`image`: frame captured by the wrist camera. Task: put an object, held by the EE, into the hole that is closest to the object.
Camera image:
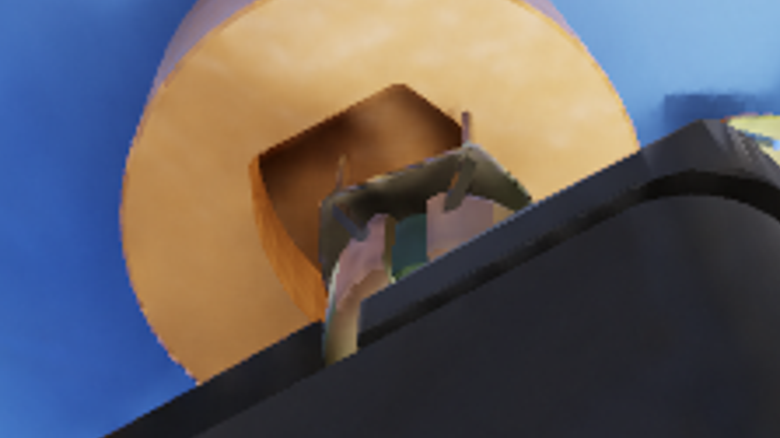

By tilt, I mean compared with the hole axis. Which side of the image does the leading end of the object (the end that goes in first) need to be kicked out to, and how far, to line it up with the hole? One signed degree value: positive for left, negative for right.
6.3°
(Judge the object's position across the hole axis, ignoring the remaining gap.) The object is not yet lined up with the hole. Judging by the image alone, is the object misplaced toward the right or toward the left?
Toward the right
